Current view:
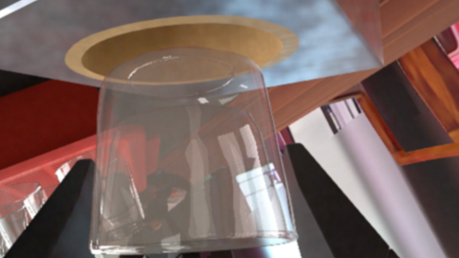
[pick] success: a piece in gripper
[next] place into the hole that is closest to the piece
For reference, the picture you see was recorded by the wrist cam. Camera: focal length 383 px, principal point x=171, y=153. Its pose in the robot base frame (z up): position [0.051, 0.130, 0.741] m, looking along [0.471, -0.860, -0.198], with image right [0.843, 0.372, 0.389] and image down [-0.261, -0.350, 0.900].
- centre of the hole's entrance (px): x=181, y=60
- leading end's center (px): x=182, y=77
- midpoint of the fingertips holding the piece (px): x=191, y=156
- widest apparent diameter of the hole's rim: 202 px
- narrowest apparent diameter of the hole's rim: 57 px
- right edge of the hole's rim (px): x=280, y=53
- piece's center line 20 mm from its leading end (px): x=186, y=144
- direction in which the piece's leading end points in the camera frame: [-0.04, -0.98, 0.19]
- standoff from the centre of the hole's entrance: 4 mm
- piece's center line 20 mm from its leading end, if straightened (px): x=187, y=145
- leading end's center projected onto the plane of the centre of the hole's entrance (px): x=182, y=62
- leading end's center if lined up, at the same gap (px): x=182, y=75
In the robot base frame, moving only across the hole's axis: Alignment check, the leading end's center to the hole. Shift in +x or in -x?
-x
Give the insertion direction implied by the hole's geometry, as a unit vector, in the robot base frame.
[0.23, 0.30, -0.93]
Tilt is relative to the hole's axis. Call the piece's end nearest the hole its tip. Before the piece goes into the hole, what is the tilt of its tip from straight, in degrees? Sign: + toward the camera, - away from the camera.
-9.1°
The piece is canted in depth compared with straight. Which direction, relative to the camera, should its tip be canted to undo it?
Toward the camera
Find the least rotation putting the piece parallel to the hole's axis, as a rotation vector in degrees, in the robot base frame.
[7, 4, 3]
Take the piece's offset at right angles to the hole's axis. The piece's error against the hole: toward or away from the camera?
Away
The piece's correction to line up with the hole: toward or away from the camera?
Toward
